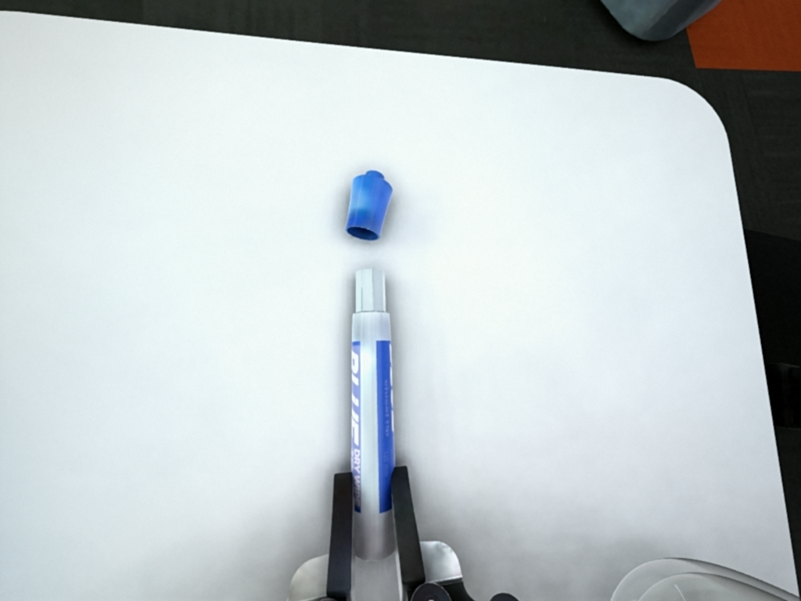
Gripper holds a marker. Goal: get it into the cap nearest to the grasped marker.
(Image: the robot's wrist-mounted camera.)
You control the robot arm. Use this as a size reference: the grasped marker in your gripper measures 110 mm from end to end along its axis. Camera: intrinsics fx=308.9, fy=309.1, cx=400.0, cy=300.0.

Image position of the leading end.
(370, 272)

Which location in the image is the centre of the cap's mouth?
(362, 233)

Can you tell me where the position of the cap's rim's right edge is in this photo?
(378, 237)

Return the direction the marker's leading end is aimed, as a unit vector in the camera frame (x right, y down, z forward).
[-0.03, -0.99, 0.16]

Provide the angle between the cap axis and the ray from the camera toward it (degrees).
70°

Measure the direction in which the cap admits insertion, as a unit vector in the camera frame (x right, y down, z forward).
[0.18, -0.97, 0.17]

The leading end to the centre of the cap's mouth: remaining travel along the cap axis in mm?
16.3 mm

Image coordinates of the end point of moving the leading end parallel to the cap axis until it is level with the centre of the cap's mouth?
(377, 238)

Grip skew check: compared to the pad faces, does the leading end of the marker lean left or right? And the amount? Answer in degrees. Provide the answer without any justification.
right, 2°
